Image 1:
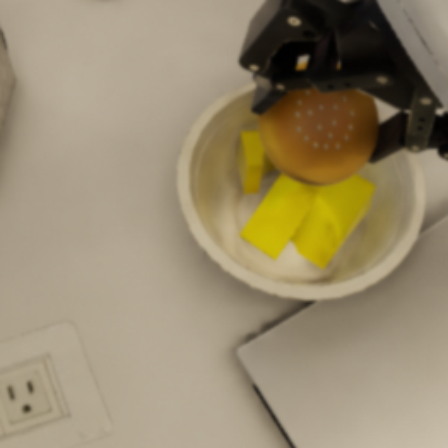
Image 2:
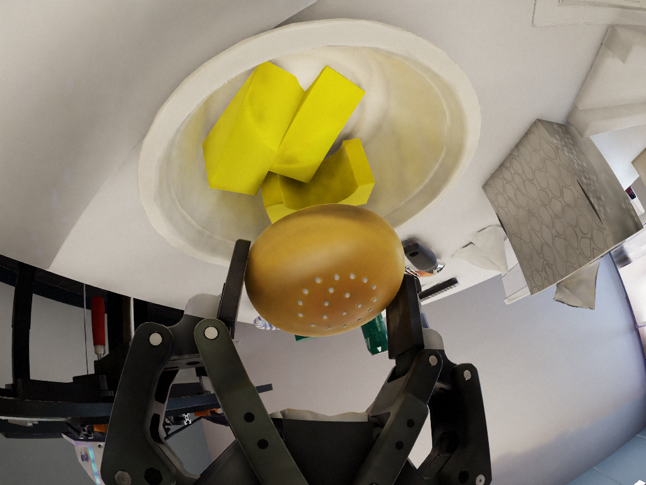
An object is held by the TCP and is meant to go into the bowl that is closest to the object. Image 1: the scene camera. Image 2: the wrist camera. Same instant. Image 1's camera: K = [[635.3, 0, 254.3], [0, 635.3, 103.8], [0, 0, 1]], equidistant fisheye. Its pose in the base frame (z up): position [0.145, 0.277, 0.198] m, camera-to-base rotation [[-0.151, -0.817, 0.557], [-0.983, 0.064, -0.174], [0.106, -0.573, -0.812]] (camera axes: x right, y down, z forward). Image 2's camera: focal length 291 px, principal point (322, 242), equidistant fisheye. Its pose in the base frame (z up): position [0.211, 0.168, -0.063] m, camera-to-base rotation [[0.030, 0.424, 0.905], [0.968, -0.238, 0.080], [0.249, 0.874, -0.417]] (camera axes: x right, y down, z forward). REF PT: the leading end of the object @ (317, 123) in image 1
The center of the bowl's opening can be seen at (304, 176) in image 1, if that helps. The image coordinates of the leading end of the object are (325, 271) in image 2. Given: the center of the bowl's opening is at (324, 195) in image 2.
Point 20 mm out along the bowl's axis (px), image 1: (310, 160)
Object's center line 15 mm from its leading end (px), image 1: (325, 120)
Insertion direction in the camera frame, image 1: [-0.11, 0.57, 0.81]
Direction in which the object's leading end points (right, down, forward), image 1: [-0.21, 0.15, 0.97]
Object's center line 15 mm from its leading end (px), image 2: (331, 295)
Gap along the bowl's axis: 27.3 mm
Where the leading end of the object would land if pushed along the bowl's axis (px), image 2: (311, 221)
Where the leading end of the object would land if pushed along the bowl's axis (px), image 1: (309, 147)
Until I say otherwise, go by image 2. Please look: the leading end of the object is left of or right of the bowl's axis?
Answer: Left
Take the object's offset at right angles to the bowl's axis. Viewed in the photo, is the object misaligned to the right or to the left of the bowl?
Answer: Left
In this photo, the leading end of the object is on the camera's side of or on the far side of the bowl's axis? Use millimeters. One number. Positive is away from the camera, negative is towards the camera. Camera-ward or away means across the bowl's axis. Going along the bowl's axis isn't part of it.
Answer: 19.4
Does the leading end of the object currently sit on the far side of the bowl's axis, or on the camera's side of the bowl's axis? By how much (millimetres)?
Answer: 19.4 mm to the far side
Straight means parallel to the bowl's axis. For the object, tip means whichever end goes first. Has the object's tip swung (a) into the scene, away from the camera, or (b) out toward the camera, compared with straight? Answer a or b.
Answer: a
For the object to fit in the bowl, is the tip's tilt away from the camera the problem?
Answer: Yes
